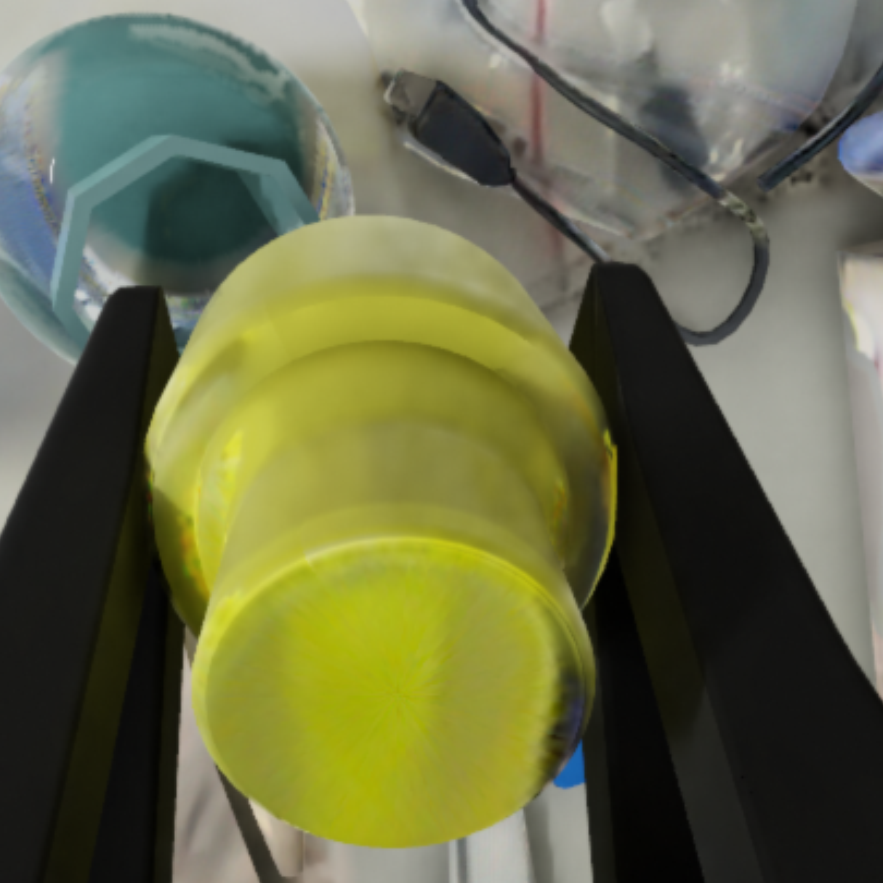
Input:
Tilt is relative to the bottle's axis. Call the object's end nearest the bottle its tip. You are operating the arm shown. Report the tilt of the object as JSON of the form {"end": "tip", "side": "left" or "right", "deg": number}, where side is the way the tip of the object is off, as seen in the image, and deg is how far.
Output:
{"end": "tip", "side": "right", "deg": 12}

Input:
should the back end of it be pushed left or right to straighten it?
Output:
right

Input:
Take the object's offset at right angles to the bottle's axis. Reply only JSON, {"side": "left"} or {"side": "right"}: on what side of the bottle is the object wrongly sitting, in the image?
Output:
{"side": "right"}

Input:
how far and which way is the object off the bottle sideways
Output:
11 mm right

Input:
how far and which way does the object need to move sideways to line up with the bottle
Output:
11 mm left

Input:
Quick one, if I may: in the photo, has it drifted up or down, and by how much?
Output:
Down, 8 mm

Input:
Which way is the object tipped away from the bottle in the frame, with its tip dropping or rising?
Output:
rising

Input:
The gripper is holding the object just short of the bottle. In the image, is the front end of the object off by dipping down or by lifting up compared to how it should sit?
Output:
up

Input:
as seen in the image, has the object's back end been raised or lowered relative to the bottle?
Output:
it's been lowered.
